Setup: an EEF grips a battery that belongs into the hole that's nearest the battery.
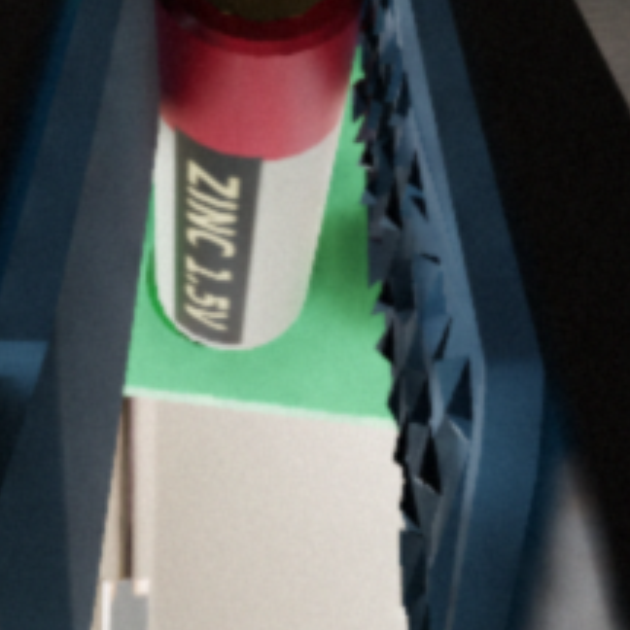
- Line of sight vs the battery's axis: 24.8 deg
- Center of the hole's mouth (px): [218, 274]
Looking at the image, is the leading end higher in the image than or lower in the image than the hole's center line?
Lower
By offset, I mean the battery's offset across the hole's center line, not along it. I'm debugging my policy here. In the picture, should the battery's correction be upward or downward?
Upward
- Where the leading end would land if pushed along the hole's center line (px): [243, 298]
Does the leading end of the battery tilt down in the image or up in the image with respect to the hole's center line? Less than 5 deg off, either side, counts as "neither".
Down
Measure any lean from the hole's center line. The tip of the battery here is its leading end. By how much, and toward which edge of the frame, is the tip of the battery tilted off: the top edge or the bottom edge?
17.3° toward the bottom edge
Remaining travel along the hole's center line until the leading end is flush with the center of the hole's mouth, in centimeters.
Can't tell exactly from nearly end-on: probably 0.1 to 1.6 cm. A look from the side would settle it.
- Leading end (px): [231, 285]
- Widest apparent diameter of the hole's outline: 147 px
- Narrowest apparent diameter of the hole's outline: 143 px
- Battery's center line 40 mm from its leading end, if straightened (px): [165, 207]
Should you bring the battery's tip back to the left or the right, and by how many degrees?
The right, 8.1°
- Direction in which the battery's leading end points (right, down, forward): [-0.09, 0.43, 0.90]
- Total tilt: 19.2 deg
